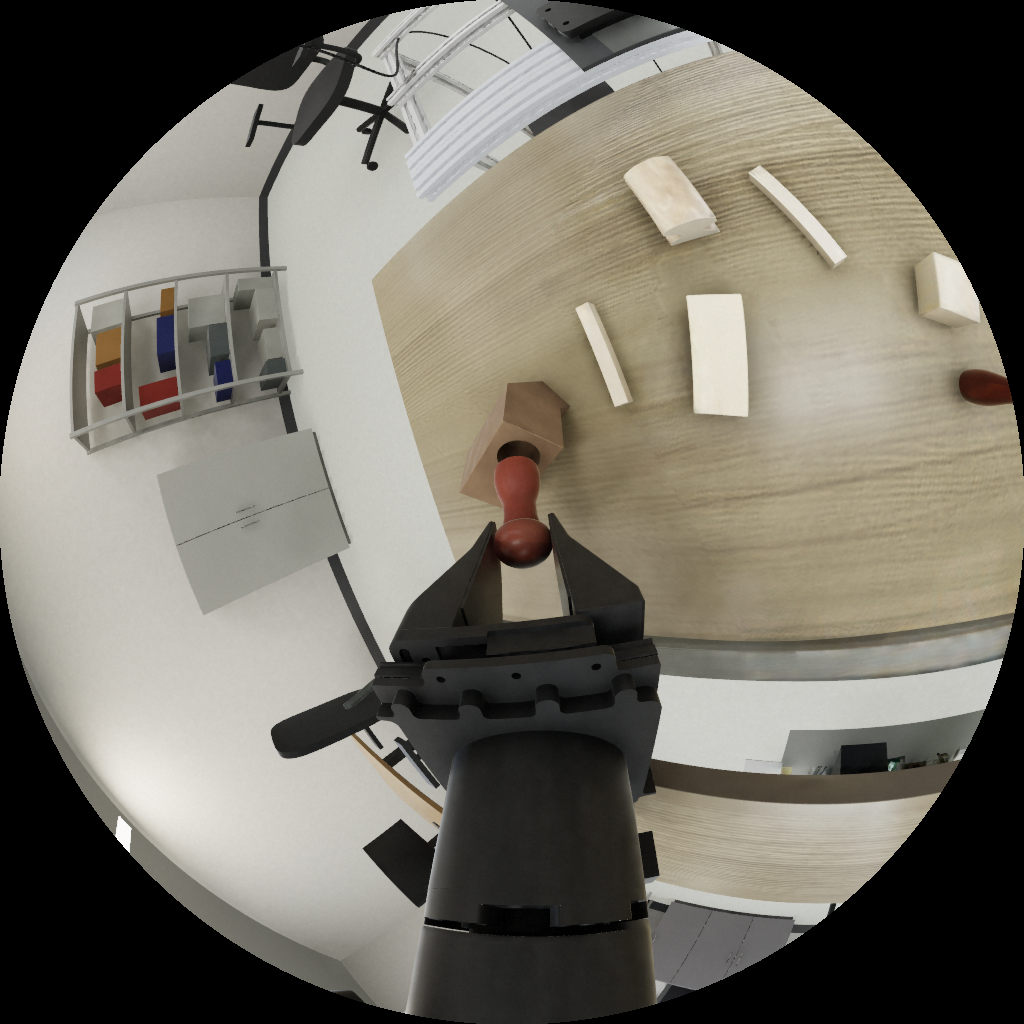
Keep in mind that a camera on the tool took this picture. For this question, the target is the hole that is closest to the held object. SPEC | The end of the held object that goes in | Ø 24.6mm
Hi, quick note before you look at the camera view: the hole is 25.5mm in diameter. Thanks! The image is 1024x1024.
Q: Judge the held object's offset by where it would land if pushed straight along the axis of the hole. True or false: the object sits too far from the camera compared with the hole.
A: False
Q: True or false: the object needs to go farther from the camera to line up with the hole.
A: True
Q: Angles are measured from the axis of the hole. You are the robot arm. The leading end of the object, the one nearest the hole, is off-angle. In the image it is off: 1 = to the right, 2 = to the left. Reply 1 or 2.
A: 2
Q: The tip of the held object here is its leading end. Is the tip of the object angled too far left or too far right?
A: Too far left
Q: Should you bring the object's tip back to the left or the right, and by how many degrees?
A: The right, 6.1°
